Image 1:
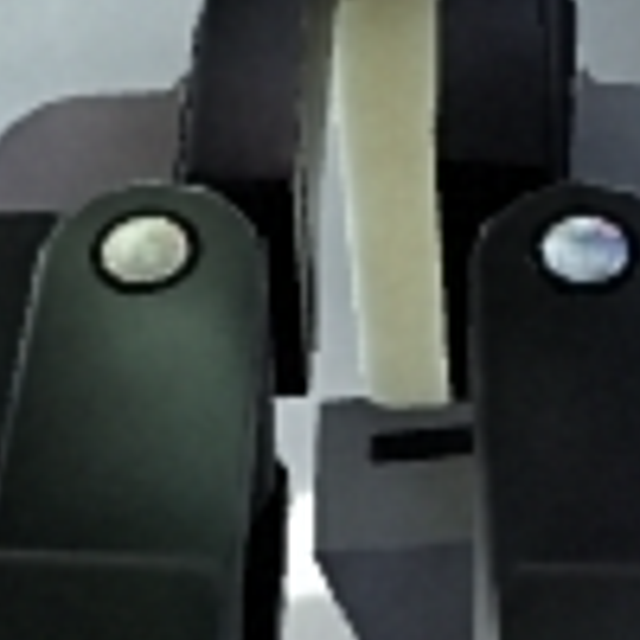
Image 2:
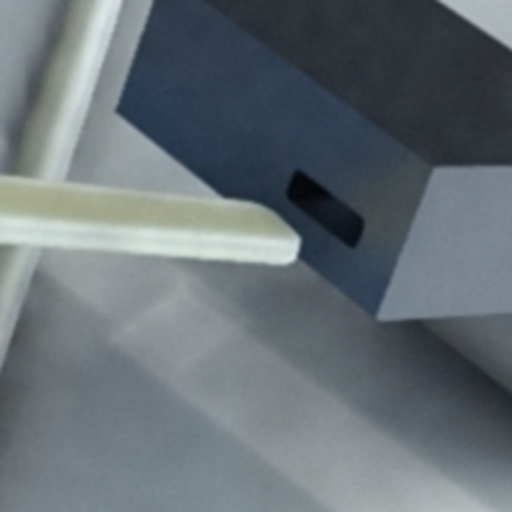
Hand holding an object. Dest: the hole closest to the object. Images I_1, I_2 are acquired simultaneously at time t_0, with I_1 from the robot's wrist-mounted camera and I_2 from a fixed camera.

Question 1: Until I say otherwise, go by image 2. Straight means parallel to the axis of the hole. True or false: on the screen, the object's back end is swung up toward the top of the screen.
True
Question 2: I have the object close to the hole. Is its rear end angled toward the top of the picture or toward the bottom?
Top
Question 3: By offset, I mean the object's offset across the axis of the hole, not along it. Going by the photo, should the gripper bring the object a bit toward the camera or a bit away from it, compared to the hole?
A bit toward the camera, 1.2 mm.
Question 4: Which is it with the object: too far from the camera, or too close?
Too far from the camera, 1.2 mm.
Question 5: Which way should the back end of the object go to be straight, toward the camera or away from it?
Toward the camera, by 10°.
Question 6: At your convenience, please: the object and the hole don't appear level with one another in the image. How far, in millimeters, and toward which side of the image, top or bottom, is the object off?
Toward the bottom, 2.3 mm
